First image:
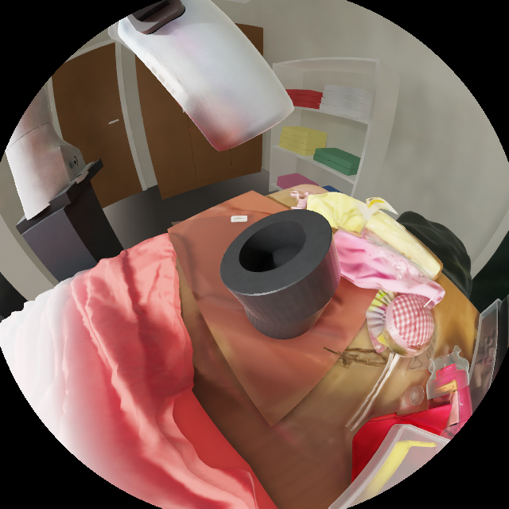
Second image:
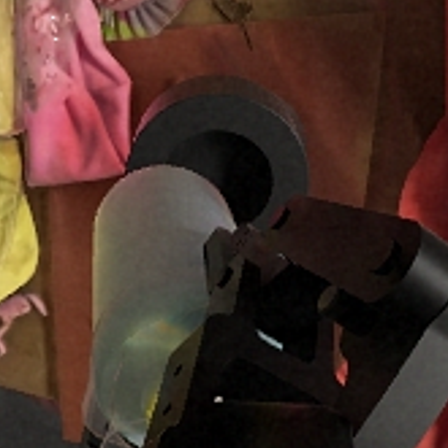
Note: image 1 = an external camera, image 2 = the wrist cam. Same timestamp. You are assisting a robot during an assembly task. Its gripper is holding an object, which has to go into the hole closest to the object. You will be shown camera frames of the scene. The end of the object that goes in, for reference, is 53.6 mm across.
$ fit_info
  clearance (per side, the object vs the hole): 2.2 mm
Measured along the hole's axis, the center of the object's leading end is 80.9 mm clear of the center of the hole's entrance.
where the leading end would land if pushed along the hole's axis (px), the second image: x=174, y=154
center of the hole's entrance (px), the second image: x=217, y=183
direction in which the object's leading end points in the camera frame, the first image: [0.52, 0.56, 0.64]
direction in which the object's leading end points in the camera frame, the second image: [-0.17, -0.21, 0.96]
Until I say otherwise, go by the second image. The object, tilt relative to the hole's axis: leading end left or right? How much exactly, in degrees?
left, 8°
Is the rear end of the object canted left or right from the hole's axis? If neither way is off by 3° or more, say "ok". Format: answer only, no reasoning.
right
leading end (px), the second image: x=162, y=226
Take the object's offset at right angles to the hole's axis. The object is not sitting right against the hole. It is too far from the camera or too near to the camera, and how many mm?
Too near to the camera, by 14.0 mm.
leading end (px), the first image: x=255, y=128
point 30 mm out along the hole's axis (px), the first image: x=253, y=212
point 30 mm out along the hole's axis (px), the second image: x=217, y=207
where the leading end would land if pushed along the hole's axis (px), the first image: x=303, y=231
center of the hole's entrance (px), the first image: x=271, y=243
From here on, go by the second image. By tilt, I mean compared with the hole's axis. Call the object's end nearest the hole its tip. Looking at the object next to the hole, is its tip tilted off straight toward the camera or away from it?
Its tip is tilted off away from the camera.
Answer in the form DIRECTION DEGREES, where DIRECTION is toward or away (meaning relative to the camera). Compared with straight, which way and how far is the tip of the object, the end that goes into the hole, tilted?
away 5
